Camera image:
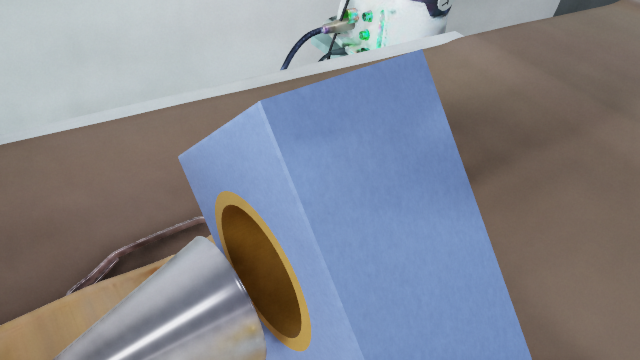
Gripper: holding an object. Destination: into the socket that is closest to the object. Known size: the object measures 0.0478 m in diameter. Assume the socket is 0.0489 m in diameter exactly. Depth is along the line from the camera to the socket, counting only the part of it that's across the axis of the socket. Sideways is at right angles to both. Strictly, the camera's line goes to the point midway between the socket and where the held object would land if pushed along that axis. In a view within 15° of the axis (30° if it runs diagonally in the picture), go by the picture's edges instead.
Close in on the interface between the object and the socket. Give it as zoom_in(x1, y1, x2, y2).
zoom_in(120, 120, 360, 360)
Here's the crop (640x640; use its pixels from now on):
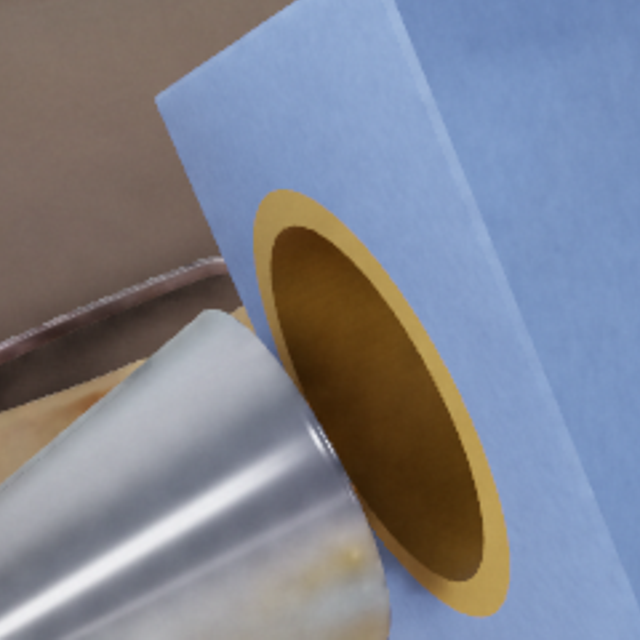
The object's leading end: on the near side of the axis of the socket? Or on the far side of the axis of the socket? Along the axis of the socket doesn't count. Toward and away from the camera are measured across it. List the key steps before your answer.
Leading end at (287, 477), socket at (367, 404)
Gap along the axis ≈ 10.6 mm
Pushed straight in, it lands at (357, 437)
Its miss has a component of 23.6 px to the far side
Scale that way ≈ 2.31 px/mm
Offset = 23.6 / 2.31 = 10.2 mm
So: far side
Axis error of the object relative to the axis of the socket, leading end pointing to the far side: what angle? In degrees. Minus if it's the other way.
+2
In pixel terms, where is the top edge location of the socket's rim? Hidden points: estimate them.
(277, 234)
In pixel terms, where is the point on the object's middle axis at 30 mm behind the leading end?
(55, 612)
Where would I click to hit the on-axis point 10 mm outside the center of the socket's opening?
(296, 444)
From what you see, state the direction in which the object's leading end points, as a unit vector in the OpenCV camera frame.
[0.77, -0.36, 0.53]
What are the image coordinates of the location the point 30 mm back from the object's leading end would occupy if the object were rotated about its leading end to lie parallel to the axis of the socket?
(54, 611)
